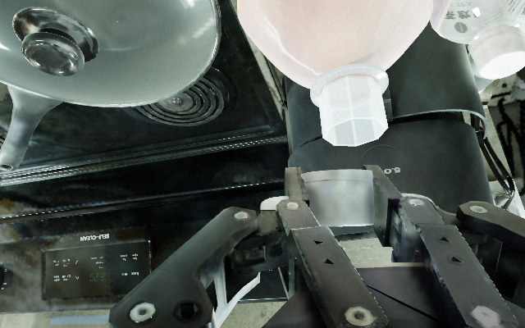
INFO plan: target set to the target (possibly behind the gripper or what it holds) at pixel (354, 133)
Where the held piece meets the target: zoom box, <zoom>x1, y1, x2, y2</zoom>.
<zoom>250, 90, 410, 250</zoom>
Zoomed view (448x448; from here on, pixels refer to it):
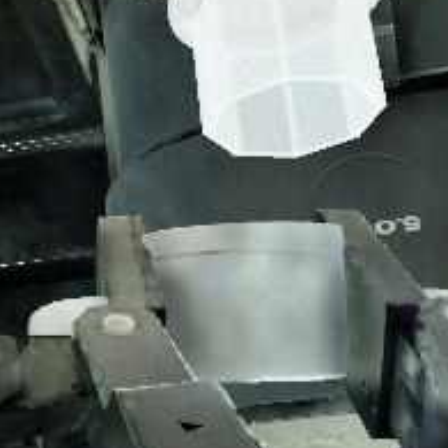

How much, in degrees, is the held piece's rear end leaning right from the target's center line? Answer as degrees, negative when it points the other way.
-3.8

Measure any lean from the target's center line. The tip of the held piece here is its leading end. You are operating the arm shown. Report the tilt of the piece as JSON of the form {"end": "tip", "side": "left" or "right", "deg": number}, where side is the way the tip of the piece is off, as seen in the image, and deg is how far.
{"end": "tip", "side": "right", "deg": 3.8}

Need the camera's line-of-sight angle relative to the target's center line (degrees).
62.3

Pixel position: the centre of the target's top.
(291, 120)

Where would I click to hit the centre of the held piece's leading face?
(238, 232)

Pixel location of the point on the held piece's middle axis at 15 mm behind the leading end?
(245, 326)

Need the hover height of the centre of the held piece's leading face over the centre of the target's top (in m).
0.011

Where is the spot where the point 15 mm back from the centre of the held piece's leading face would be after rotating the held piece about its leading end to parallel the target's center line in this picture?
(250, 322)

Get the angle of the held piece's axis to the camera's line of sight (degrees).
82.6

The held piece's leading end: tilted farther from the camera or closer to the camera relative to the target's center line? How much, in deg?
14.3° closer

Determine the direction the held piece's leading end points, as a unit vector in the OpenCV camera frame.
[-0.03, -0.99, 0.16]

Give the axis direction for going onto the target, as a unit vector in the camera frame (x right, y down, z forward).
[-0.03, -0.91, 0.41]

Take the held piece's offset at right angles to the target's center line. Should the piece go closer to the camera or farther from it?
Closer

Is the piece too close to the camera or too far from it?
Too far

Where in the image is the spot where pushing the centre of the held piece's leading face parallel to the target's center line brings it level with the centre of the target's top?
(230, 171)
